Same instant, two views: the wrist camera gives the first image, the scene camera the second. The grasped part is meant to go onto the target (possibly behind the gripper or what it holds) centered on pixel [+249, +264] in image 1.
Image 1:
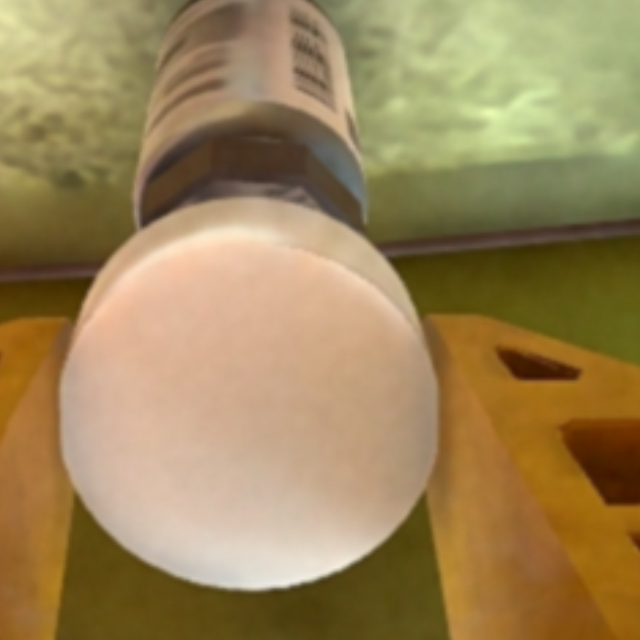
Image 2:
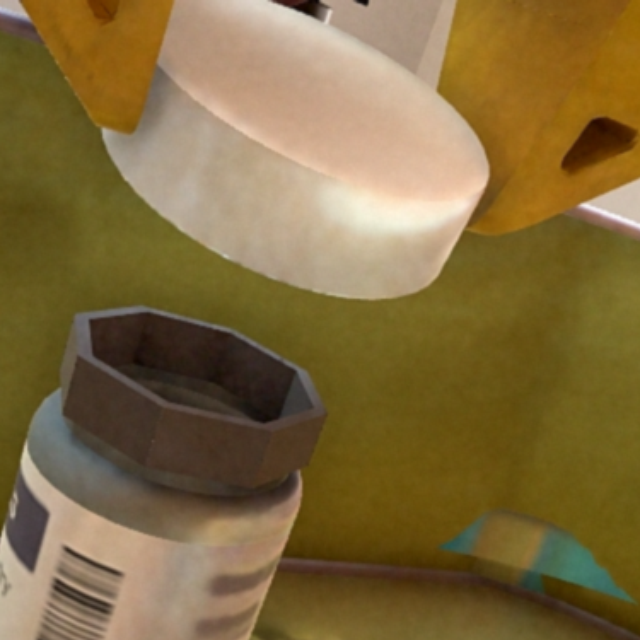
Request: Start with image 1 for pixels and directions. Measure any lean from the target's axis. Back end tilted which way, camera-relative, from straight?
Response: Toward the camera.

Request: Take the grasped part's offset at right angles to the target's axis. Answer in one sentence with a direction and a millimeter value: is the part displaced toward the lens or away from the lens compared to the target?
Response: It is displaced 5.7 mm toward the lens.

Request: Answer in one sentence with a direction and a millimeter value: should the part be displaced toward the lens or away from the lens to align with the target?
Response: It should be displaced 5.7 mm away from the lens.

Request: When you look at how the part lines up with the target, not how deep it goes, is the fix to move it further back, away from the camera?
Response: Yes
